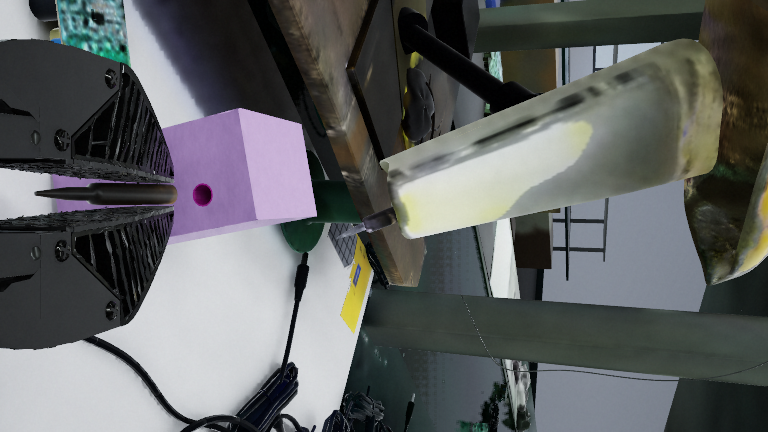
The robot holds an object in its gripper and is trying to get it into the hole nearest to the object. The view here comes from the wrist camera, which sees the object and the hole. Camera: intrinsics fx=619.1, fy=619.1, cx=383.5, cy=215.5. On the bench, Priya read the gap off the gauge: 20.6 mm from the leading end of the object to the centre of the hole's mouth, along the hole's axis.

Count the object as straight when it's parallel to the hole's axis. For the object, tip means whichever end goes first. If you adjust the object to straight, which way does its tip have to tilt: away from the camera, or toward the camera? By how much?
Away from the camera, 13 degrees
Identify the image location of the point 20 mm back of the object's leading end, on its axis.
(117, 194)
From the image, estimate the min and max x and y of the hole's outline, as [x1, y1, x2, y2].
[193, 184, 211, 205]
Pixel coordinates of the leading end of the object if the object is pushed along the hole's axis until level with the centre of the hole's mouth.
(207, 194)
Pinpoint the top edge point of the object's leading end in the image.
(171, 184)
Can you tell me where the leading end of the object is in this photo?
(171, 194)
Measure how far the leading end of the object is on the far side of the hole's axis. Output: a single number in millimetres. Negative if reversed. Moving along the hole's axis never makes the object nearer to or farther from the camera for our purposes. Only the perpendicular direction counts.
-2.0
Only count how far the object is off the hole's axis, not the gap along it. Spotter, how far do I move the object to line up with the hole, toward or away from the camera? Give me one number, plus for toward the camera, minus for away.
-2.0 mm
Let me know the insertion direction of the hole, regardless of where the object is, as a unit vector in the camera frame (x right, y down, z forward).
[0.31, -0.03, 0.95]
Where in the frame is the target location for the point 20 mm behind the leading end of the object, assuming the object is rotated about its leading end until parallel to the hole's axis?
(128, 193)
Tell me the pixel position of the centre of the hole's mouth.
(202, 194)
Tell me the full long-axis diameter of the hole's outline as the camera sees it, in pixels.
20
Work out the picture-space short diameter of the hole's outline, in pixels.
17
